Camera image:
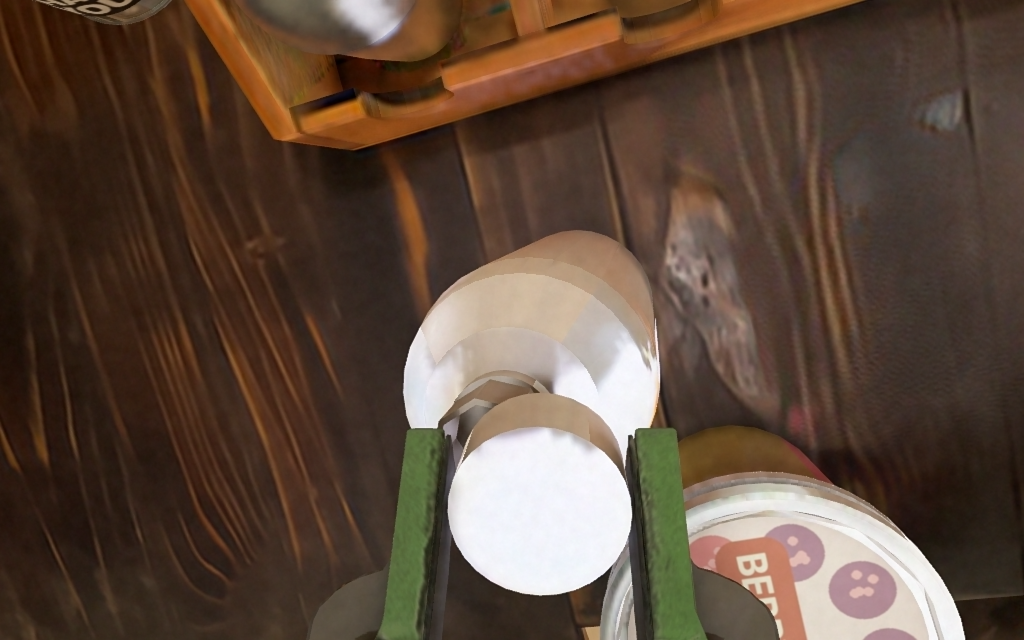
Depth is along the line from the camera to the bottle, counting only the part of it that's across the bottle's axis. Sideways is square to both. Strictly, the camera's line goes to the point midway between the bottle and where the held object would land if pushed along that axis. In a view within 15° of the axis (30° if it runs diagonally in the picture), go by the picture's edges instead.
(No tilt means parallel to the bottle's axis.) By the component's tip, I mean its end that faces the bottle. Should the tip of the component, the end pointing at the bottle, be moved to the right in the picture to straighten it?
Yes

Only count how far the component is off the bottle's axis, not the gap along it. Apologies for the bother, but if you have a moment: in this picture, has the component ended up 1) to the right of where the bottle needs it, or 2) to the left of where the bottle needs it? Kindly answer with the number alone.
1

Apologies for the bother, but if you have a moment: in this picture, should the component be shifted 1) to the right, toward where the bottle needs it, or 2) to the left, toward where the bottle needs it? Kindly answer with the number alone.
2

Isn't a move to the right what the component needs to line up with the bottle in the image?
No

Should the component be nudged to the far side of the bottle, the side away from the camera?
Yes

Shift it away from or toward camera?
Away
